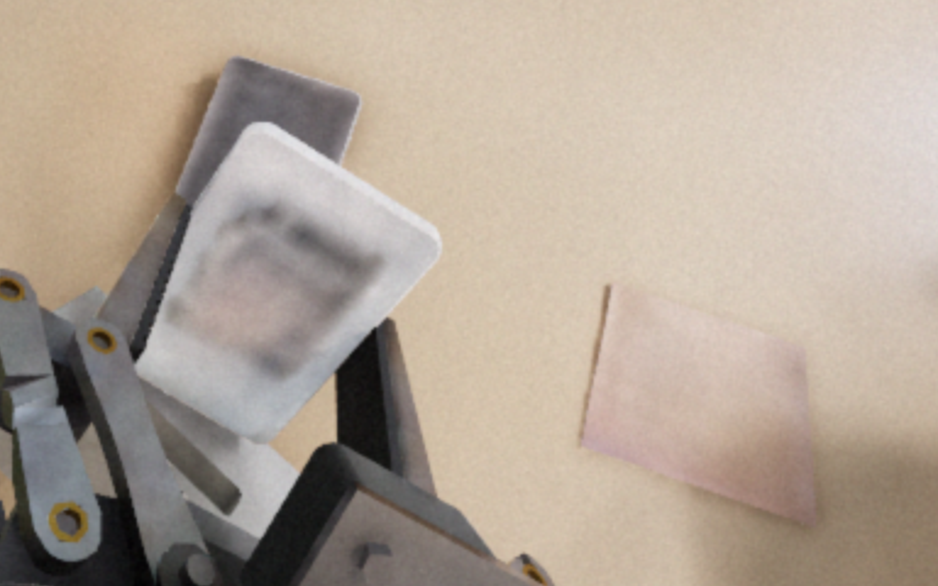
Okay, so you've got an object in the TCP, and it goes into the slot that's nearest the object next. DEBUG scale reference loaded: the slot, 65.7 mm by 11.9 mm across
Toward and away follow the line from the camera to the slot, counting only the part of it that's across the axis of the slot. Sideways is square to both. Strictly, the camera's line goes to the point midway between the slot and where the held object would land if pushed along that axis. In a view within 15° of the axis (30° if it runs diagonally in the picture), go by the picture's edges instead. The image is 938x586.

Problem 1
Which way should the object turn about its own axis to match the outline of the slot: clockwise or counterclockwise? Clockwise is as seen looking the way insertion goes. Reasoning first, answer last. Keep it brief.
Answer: Across its leading end, its midline runs from (106, 348) to (259, 439)
Matched to the slot, that would run from (119, 332) to (251, 459)
So it's rolled about 19° counterclockwise
Final answer: clockwise
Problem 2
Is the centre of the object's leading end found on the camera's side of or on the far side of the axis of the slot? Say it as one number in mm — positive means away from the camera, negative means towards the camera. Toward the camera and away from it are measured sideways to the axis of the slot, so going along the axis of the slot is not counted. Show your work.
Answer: Leading end at (183, 394), slot at (157, 429)
Gap along the axis ≈ 9.2 mm
Pushed straight in, it lands at (170, 411)
Its miss has a component of 22.0 px away from the camera
Scale that way ≈ 2.28 px/mm
Offset = 22.0 / 2.28 = 9.6 mm
Final answer: 9.6
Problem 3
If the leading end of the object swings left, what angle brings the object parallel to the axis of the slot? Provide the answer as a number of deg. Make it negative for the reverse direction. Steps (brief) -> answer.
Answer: Leading end at (183, 394)
50 mm back along its center line: (267, 288)
If it were straight, that would be at (264, 286)
The difference has a component of 3.1 px right
At about 3.48 px/mm, that's 3.1 / 3.48 = 0.9 mm
Its rear end leans asin(0.9 / 50) = 1° that way, so its leading end points left
Final answer: -1
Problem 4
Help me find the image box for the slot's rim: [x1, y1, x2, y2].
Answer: [72, 350, 244, 518]
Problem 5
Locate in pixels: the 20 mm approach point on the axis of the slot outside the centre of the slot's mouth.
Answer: (187, 389)
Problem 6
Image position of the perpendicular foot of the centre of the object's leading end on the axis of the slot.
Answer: (171, 411)
